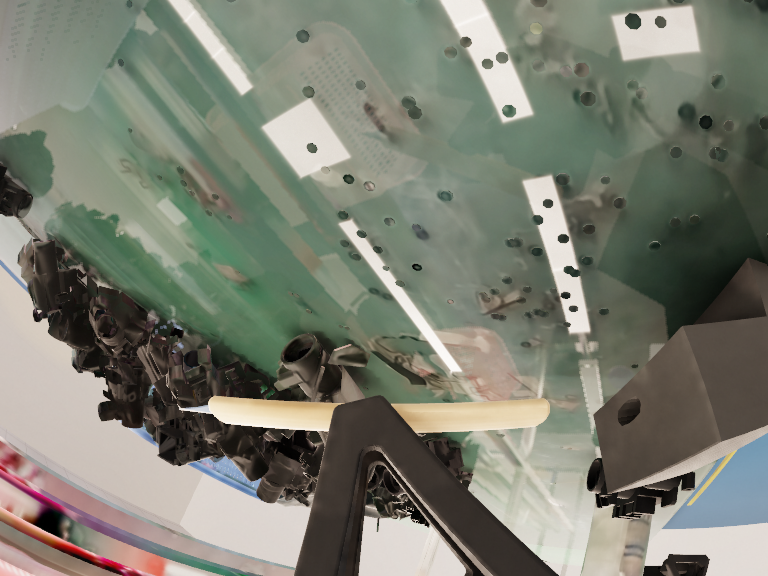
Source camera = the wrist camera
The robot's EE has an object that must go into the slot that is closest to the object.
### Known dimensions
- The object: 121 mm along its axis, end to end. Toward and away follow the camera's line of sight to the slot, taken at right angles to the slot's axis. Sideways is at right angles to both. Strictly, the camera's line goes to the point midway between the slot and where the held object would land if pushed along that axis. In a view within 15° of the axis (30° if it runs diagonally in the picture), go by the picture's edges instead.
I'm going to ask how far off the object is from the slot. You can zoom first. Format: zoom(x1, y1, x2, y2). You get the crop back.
zoom(330, 246, 660, 576)
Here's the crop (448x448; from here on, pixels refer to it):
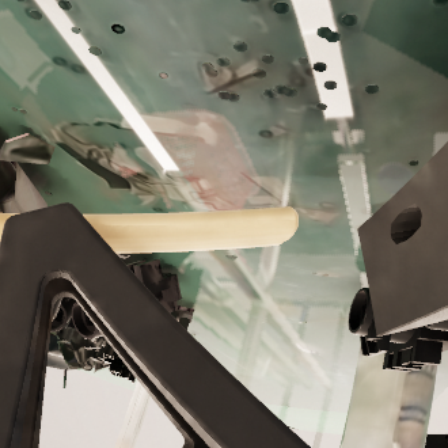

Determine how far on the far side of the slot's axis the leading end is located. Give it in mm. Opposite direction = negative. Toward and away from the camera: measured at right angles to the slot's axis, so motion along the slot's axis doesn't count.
2.4

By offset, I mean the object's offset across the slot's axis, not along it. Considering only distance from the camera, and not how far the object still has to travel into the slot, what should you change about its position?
Move it closer to the camera
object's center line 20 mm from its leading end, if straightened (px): (205, 233)
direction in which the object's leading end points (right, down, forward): [1.00, -0.02, -0.06]
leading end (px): (290, 226)
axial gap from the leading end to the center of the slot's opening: 29.5 mm
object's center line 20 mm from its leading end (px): (204, 231)

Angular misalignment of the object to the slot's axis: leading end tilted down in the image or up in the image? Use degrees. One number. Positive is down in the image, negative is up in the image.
1
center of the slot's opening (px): (405, 224)
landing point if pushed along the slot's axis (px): (399, 211)

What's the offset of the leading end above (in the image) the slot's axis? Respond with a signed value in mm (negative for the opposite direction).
3.3

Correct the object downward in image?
Yes
